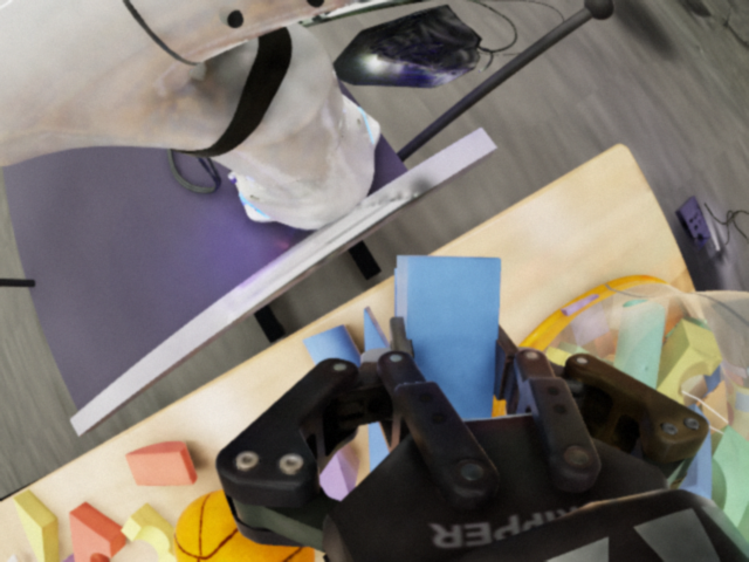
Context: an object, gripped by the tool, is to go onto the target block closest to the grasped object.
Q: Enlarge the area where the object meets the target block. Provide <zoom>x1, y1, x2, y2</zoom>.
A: <zoom>320, 180, 550, 410</zoom>
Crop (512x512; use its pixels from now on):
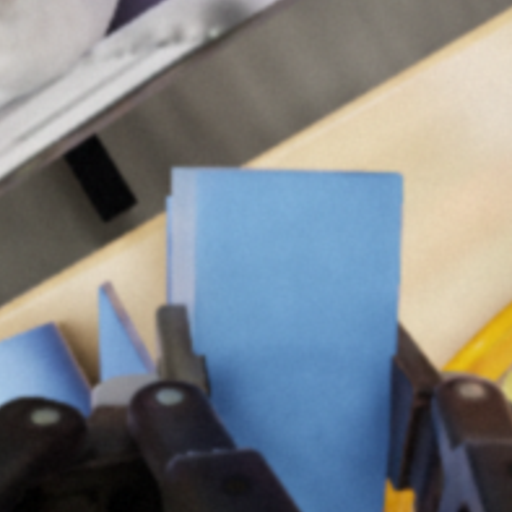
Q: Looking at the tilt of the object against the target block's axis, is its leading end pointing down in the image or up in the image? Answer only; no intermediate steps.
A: up
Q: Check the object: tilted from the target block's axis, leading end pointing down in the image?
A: no
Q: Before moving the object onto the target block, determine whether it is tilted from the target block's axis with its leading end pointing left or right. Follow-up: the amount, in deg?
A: 2.6° left
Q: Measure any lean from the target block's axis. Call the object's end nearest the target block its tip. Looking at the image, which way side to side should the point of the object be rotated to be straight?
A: Right
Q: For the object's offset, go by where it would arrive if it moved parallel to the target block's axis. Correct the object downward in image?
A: Yes
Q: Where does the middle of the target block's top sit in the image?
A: (219, 303)
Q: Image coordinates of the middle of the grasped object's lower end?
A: (240, 312)
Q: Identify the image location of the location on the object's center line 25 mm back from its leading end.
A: (254, 331)
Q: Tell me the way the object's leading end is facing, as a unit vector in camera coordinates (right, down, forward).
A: [0.00, -0.07, 1.00]
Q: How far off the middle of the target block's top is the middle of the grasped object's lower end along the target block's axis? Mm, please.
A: Can't tell exactly from nearly end-on: roughly 49 to 79 mm. A side view would help.
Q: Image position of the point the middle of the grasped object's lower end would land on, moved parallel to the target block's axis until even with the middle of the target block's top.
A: (220, 294)
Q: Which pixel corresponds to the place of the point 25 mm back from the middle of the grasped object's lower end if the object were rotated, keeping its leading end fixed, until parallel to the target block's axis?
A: (250, 321)
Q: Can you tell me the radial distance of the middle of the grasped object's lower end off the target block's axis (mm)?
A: 3.0
